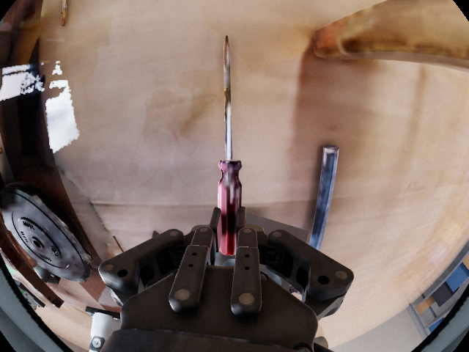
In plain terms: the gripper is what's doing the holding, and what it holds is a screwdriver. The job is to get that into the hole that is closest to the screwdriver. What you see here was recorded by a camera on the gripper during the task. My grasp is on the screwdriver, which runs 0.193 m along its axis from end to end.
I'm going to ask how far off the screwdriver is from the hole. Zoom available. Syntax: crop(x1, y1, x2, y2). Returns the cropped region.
crop(160, 170, 300, 310)
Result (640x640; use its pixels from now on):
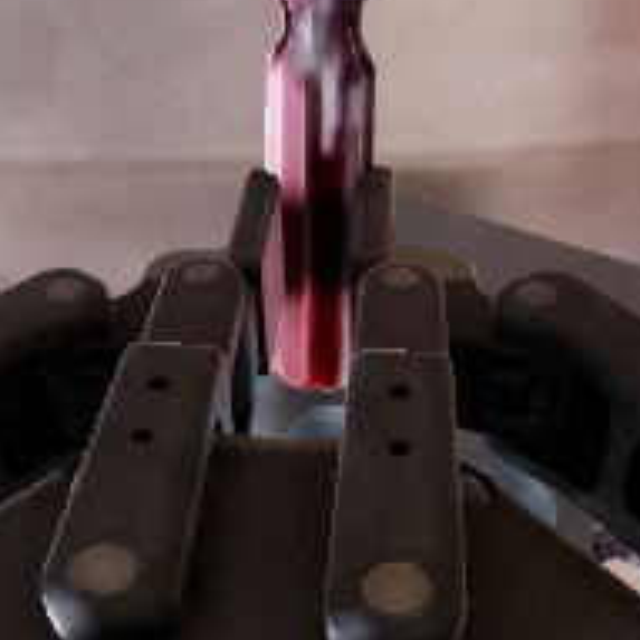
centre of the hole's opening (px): (337, 446)
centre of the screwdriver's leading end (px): (318, 372)
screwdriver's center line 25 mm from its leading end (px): (318, 263)
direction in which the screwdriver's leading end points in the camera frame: [-0.01, 0.98, 0.18]
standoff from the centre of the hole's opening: 14.4 mm
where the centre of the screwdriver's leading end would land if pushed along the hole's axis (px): (321, 413)
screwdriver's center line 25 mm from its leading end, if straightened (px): (313, 289)
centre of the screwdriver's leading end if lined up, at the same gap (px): (335, 406)

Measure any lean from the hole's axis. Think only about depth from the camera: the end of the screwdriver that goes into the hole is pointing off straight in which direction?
Toward the camera

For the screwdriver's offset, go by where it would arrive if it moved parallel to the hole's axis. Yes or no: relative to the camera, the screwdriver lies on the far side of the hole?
Yes

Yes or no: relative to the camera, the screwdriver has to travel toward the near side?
Yes
